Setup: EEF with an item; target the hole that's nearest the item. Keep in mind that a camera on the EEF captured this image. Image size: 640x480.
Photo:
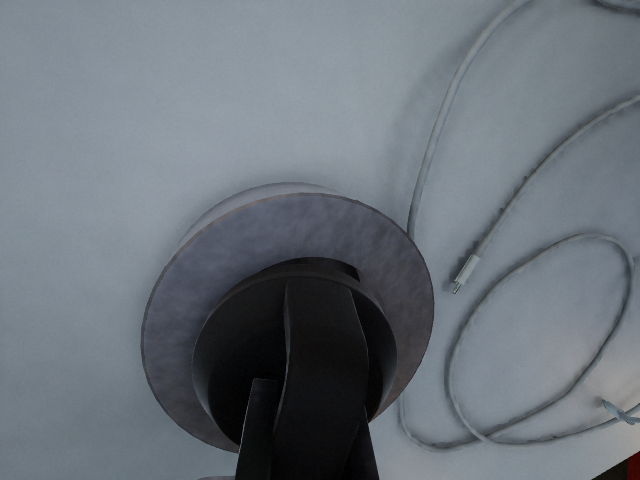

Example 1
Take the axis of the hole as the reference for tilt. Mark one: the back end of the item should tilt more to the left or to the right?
right
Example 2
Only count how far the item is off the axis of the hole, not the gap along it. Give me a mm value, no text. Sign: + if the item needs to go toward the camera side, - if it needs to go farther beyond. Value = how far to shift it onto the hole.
-2.1
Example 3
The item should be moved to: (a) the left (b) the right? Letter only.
b
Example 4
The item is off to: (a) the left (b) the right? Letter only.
a
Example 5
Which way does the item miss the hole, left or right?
left
